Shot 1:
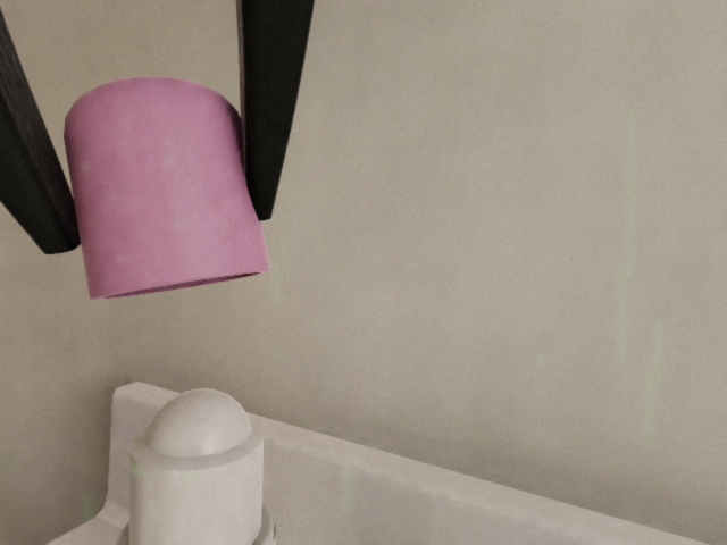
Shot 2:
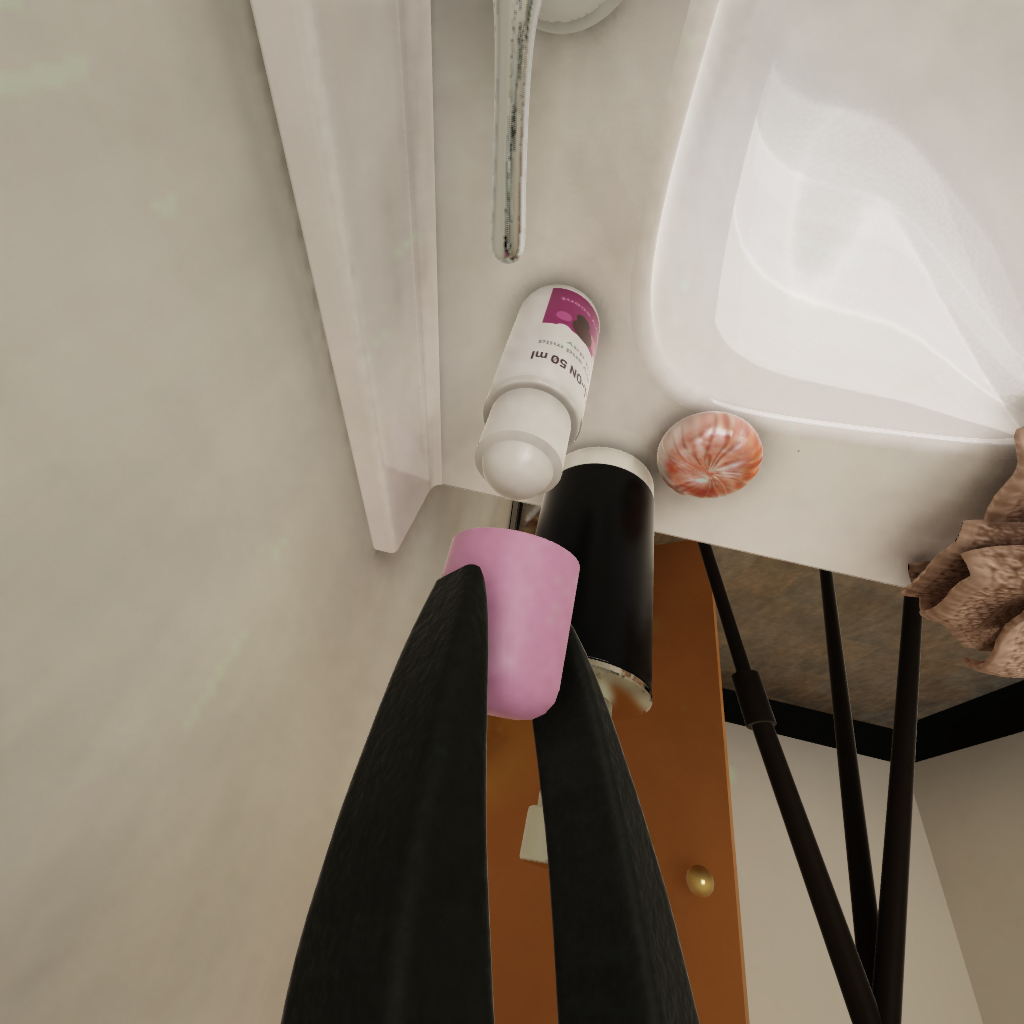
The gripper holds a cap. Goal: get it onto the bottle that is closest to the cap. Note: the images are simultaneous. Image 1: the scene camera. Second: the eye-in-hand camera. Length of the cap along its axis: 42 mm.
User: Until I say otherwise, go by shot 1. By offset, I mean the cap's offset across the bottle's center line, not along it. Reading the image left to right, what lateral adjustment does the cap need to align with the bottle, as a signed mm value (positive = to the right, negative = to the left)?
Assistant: +3 mm

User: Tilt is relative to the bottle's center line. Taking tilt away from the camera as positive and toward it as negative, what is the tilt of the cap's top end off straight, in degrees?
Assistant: +10°

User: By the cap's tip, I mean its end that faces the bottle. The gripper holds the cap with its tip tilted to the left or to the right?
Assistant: The tip is tilted to the right.

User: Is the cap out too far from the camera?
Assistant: No
